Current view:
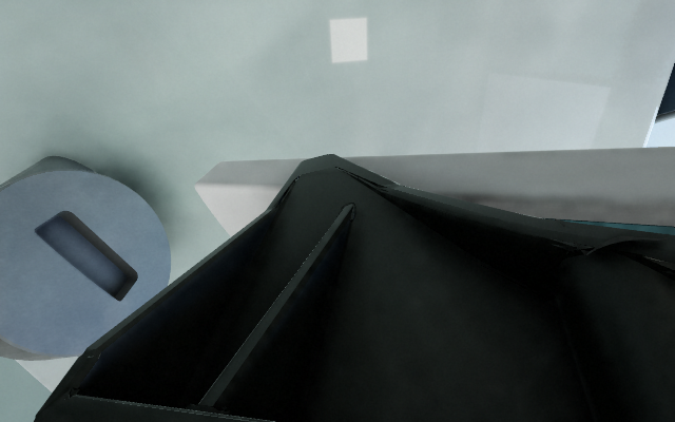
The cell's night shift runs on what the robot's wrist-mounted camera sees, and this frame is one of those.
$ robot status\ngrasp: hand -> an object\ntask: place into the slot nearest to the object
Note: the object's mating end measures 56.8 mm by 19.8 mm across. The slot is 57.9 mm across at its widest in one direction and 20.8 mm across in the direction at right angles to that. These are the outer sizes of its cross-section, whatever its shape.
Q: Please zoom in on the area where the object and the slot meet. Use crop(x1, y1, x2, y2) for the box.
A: crop(0, 20, 400, 420)
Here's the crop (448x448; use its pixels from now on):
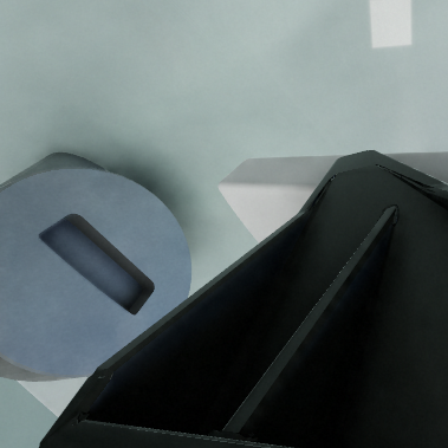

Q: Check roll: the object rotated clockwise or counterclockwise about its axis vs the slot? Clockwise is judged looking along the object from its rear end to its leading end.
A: Counterclockwise

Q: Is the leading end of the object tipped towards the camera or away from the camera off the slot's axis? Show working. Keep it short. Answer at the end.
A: Leading end at (265, 221)
10 mm back along its center line: (282, 223)
If it were straight, that would be at (285, 215)
The difference has a component of 3.5 px towards the camera
At about 1.43 px/mm, that's 3.5 / 1.43 = 2.4 mm
Its rear end leans asin(2.4 / 10) = 14° that way, so its leading end points away from the camera
Answer: Away

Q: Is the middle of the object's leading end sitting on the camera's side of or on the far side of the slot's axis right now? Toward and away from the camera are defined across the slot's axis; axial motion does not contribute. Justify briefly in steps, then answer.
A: Leading end at (265, 221), slot at (104, 265)
Gap along the axis ≈ 97.2 mm
Pushed straight in, it lands at (113, 264)
Its miss has a component of 8.7 px away from the camera
Scale that way ≈ 2.1 px/mm
Offset = 8.7 / 2.1 = 4.1 mm
Answer: Far side

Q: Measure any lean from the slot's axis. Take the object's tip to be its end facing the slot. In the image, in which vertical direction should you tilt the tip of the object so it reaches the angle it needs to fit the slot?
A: Down

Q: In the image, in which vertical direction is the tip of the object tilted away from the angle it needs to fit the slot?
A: Up
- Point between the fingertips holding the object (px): (416, 225)
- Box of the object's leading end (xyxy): [213, 159, 305, 275]
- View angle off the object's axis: 41°
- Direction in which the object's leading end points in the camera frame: [-0.85, -0.06, 0.53]
